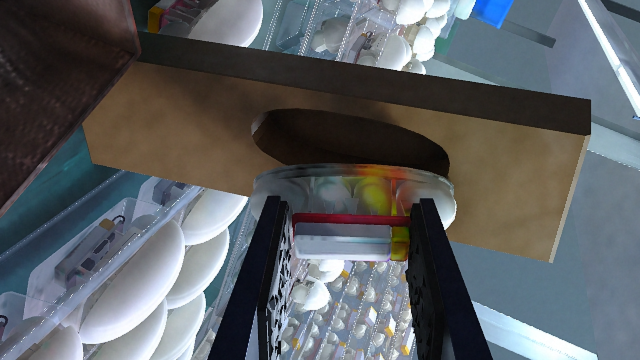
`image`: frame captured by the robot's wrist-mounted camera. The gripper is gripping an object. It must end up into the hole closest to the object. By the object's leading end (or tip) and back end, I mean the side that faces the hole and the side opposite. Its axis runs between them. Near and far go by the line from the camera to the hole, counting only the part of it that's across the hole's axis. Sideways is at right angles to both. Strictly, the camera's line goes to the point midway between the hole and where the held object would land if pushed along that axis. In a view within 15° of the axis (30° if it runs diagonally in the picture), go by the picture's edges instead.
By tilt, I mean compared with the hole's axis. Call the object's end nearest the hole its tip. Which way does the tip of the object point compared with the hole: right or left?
Left
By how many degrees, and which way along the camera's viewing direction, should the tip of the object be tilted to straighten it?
4° away from the camera
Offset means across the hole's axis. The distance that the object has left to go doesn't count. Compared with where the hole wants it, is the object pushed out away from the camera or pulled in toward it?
Pushed out
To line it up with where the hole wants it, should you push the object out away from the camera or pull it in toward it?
Pull in
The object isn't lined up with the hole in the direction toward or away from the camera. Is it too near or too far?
Too far
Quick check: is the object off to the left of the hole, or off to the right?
It's off to the right.
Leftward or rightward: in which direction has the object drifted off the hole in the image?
Rightward
